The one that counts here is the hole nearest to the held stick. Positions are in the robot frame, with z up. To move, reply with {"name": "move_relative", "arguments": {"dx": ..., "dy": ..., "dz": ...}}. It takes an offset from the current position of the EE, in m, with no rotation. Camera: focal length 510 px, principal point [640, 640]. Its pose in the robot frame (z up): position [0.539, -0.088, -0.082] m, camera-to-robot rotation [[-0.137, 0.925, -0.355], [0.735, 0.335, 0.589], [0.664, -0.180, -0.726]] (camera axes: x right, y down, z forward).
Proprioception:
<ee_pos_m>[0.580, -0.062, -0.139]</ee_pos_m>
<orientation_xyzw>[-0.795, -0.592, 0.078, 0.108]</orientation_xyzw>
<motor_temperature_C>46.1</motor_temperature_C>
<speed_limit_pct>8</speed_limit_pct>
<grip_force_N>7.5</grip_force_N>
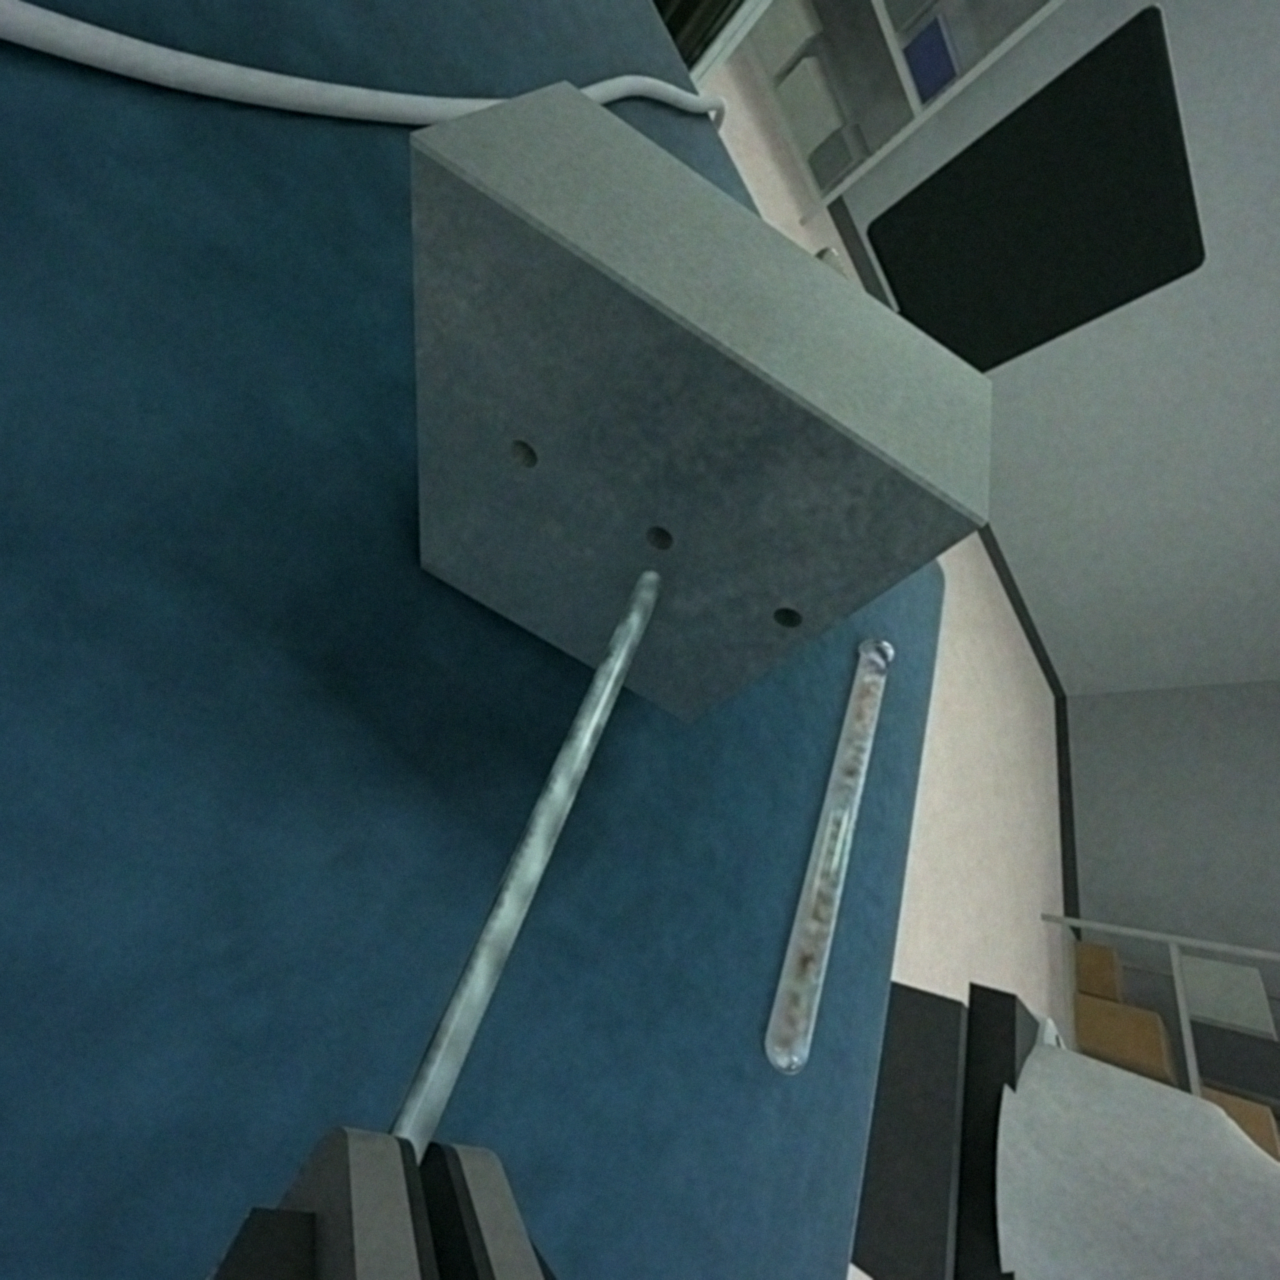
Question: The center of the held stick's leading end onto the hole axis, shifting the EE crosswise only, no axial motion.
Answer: {"name": "move_relative", "arguments": {"dx": -0.001, "dy": -0.003, "dz": 0.000}}
